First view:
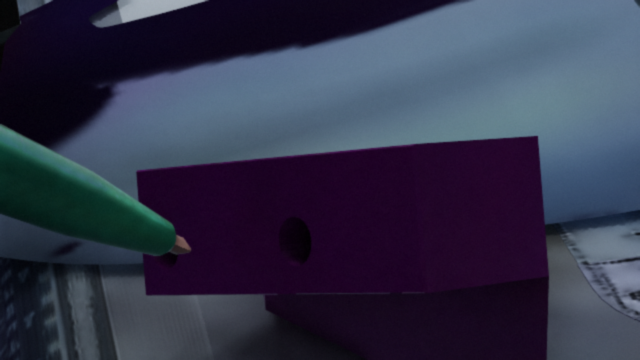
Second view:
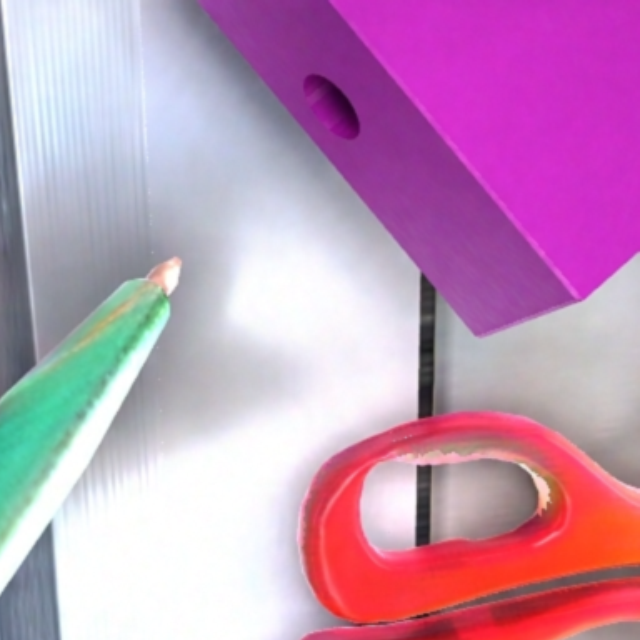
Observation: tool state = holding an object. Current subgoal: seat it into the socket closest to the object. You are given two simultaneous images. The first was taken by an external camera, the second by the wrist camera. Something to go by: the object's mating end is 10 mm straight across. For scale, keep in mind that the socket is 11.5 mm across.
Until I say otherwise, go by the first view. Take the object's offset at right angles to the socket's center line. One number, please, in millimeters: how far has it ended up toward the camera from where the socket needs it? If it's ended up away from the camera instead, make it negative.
+2.8 mm

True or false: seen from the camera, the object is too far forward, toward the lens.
True

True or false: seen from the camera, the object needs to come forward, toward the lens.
False

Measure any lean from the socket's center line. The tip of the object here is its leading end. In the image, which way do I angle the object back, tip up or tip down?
Tip up

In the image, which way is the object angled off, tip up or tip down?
Tip down

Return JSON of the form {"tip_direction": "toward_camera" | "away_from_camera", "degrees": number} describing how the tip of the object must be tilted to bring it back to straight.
{"tip_direction": "toward_camera", "degrees": 11.7}

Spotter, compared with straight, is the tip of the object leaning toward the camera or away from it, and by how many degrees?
Away from the camera, 11.7°

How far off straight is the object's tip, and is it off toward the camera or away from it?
11.7°, away from the camera
